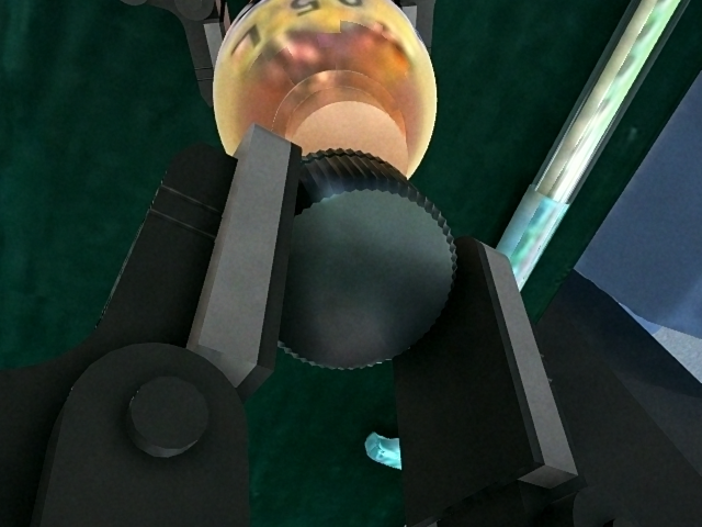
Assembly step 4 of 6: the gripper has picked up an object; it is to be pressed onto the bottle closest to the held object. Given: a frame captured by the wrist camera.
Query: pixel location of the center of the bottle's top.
(348, 164)
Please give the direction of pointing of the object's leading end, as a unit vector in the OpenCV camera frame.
[-0.22, -0.40, 0.89]
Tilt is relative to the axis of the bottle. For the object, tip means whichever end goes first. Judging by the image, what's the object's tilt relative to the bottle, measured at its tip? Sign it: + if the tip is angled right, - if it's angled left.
-6°
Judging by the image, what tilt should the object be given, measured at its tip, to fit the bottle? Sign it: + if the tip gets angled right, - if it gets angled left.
6°
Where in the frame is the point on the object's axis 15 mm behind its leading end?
(356, 278)
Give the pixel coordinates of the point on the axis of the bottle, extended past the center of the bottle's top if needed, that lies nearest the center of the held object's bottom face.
(367, 213)
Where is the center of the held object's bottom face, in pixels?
(335, 239)
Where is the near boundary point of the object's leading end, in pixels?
(307, 153)
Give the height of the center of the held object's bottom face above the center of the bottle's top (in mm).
25.4 mm
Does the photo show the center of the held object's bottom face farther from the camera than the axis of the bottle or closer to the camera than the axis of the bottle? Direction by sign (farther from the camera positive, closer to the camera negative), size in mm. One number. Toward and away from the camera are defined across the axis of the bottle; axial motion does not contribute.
+2.8
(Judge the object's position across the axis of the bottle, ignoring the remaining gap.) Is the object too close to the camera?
No.
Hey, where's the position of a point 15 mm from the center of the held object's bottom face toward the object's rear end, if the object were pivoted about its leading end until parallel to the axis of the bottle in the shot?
(346, 286)
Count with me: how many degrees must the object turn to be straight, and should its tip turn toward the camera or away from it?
3 degrees, toward the camera.
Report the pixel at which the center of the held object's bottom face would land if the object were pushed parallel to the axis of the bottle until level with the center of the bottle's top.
(323, 185)
